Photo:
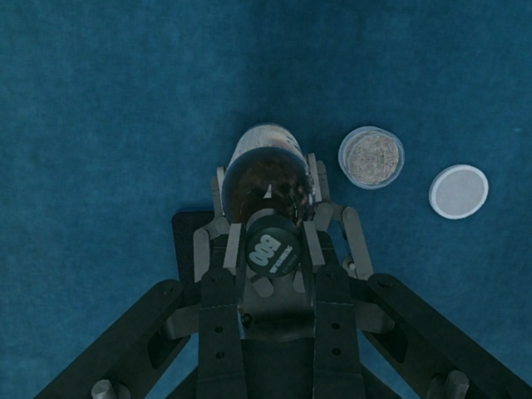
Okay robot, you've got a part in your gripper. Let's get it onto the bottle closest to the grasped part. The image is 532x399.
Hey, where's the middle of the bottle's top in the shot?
(269, 229)

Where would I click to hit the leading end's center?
(272, 239)

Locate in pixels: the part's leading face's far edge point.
(273, 263)

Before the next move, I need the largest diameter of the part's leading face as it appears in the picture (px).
54 px

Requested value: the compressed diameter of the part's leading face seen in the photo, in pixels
48 px

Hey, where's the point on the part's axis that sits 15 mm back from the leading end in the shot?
(273, 253)

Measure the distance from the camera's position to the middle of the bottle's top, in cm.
18.3 cm

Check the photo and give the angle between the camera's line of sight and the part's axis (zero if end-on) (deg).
25.7°

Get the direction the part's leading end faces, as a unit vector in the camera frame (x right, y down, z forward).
[0.00, -0.33, 0.95]

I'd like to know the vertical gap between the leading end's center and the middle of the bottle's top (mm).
4 mm

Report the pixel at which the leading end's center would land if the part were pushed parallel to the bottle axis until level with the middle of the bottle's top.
(272, 235)

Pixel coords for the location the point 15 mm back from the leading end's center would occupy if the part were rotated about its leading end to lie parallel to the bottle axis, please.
(273, 253)

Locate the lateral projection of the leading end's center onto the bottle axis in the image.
(269, 233)

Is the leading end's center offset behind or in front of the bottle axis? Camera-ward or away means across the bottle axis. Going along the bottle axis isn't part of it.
Behind

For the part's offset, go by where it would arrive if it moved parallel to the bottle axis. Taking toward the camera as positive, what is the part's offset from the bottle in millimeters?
-4 mm
